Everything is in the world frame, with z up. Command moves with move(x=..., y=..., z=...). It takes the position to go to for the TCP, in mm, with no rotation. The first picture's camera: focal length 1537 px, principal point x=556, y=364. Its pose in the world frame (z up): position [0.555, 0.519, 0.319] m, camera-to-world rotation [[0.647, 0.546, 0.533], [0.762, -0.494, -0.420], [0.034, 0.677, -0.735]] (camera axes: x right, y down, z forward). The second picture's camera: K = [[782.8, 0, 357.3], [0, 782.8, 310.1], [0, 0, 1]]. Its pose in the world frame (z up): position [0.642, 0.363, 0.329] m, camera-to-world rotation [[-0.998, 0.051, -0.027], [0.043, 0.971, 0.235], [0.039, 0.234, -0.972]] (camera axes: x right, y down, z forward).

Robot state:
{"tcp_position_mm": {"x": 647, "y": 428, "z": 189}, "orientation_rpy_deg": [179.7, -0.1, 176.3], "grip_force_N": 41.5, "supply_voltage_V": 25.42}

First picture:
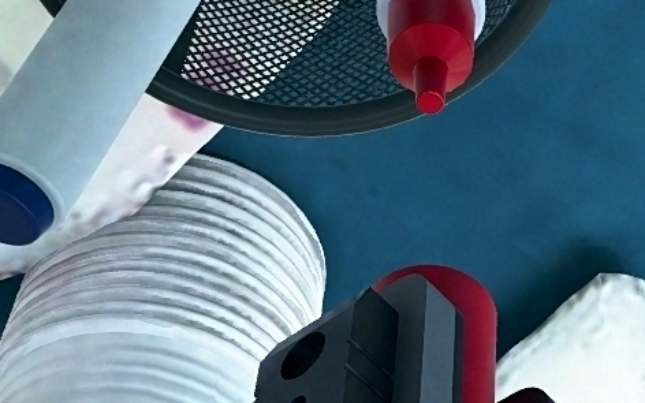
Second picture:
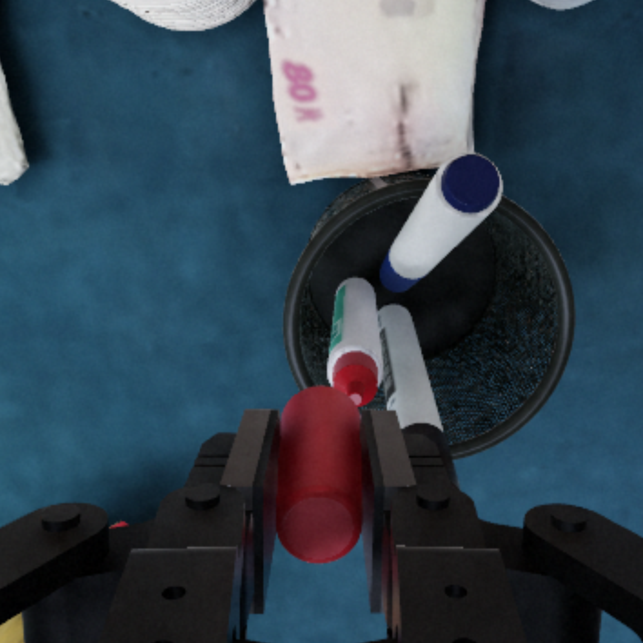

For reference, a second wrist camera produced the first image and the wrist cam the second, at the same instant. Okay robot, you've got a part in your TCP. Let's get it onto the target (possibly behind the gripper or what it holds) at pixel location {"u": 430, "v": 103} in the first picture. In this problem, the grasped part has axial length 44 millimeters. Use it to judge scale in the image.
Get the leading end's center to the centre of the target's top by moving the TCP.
move(x=639, y=435, z=156)
